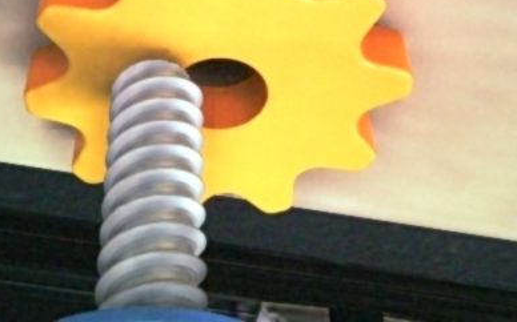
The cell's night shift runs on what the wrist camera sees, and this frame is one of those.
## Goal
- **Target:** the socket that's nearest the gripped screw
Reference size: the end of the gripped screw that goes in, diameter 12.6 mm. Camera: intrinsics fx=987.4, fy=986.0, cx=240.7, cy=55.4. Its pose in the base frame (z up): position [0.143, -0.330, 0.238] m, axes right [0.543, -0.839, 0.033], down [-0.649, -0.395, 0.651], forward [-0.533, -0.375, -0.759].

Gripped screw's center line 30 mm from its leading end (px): (146, 270)
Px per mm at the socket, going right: 7.2
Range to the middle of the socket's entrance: 13.7 cm
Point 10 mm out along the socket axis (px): (220, 147)
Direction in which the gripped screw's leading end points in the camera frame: [-0.05, -0.65, 0.76]
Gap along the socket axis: 1.8 mm
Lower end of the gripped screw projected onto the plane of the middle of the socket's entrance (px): (152, 79)
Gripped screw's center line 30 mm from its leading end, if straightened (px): (142, 270)
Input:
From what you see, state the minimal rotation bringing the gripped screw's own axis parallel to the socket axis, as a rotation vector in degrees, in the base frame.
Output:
[-1, 0, 0]
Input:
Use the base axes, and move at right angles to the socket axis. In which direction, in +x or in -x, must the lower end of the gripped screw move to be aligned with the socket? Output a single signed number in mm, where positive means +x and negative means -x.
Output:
2.2
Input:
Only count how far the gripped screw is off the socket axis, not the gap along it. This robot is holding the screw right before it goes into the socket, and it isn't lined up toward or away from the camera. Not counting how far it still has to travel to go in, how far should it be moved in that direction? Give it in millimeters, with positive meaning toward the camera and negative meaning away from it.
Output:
-2.7 mm
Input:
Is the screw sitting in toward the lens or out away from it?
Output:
in
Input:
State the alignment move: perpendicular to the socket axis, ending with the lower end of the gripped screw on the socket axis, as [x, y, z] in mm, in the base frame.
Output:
[2.2, -9.2, 0.0]
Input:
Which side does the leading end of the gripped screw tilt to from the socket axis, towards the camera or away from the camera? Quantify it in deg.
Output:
0°
